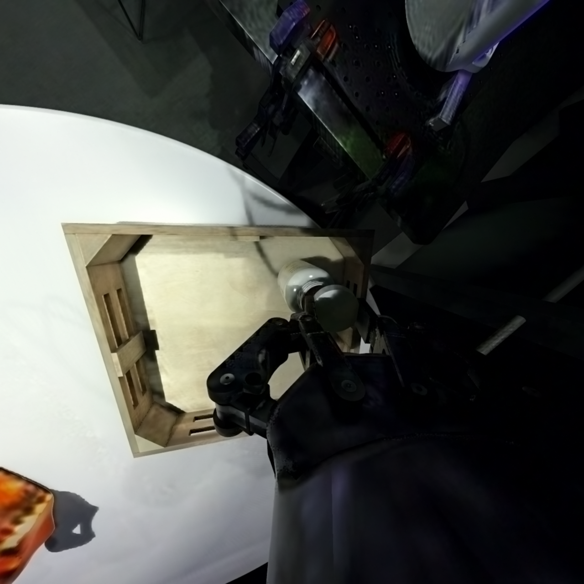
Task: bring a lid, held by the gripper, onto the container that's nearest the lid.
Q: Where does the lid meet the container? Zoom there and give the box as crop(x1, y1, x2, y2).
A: crop(270, 260, 370, 360)
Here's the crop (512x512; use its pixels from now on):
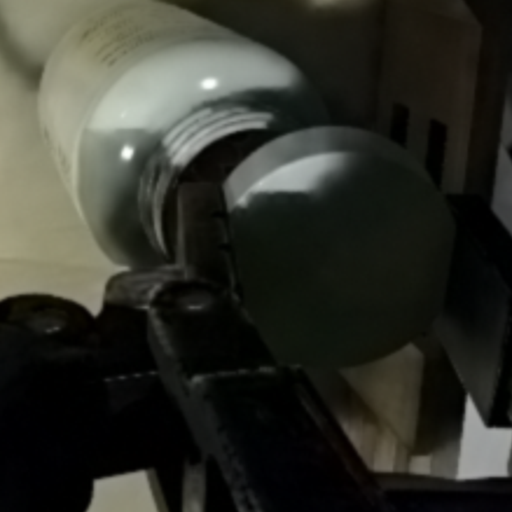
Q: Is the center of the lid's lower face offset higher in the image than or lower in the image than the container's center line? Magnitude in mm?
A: 0 mm
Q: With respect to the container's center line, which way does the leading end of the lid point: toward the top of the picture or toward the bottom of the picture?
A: Up
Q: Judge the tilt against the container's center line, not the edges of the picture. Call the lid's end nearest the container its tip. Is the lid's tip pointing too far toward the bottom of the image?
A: No
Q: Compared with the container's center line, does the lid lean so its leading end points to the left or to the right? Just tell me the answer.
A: Right
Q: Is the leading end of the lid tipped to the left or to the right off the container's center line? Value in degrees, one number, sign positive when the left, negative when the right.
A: -13
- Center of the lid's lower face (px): x=324, y=235
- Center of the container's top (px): x=250, y=211
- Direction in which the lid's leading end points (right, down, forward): [0.03, -0.37, 0.93]
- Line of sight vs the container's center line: 28°
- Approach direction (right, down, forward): [-0.20, -0.28, 0.94]
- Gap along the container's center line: 15 mm
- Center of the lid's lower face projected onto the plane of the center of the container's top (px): x=291, y=207
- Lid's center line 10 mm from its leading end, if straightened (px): x=349, y=257
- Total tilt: 14°
